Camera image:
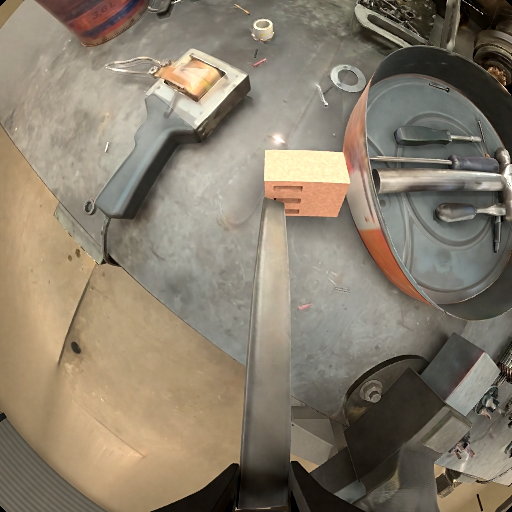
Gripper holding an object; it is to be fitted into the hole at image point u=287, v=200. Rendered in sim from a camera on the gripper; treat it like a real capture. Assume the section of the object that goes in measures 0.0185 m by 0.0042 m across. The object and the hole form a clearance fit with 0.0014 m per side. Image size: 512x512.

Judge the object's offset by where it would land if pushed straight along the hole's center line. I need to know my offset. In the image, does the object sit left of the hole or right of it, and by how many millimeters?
Left of it, 10.7 mm
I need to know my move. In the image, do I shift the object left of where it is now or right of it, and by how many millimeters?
Right of it, 10.7 mm
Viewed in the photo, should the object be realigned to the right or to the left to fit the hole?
Right
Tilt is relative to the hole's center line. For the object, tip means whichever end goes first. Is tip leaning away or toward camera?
away
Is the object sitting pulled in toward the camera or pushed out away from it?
Pulled in toward the camera, 2.4 mm.
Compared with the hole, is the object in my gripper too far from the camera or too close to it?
It's too close to the camera.
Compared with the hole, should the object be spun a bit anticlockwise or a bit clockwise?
anticlockwise
